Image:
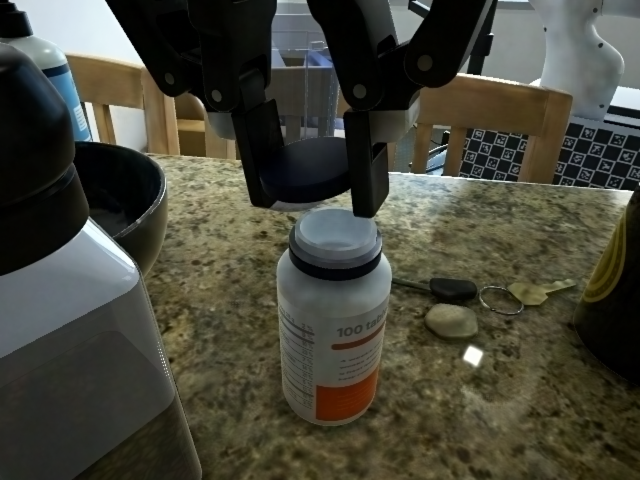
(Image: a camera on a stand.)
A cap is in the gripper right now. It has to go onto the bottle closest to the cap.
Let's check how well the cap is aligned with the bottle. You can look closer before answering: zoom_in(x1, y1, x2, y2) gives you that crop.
zoom_in(200, 100, 440, 340)
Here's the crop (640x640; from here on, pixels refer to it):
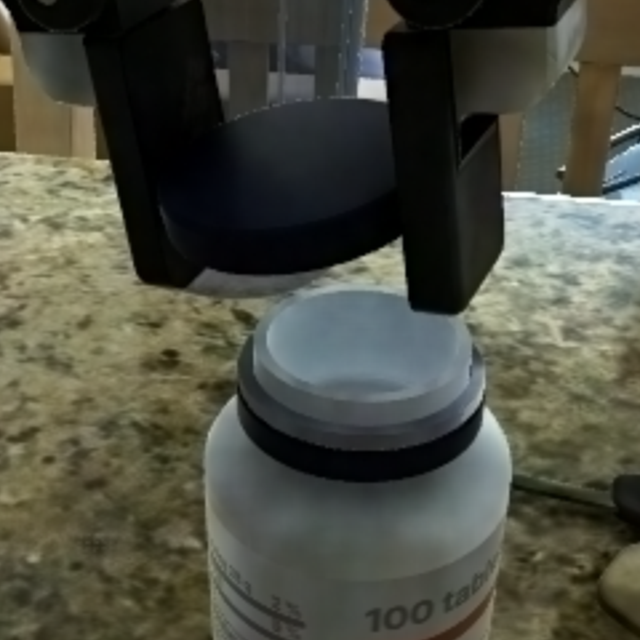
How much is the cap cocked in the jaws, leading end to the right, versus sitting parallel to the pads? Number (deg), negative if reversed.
0
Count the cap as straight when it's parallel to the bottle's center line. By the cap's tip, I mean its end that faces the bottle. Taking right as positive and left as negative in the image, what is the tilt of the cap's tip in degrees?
11°
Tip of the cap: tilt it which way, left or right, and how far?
11° to the left
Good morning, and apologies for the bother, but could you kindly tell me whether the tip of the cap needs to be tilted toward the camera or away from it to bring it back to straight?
Toward
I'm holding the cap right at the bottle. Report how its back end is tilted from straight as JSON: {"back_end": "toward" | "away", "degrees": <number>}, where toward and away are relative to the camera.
{"back_end": "toward", "degrees": 4}
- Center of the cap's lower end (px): (302, 199)
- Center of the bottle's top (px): (362, 338)
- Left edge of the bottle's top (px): (252, 335)
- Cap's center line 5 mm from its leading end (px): (296, 167)
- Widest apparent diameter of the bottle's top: 220 px
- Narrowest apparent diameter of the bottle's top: 117 px
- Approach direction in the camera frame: [-0.02, 0.83, 0.56]
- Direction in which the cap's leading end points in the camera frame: [0.18, 0.78, 0.60]
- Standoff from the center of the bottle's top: 22.7 mm
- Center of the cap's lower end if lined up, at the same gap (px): (368, 200)
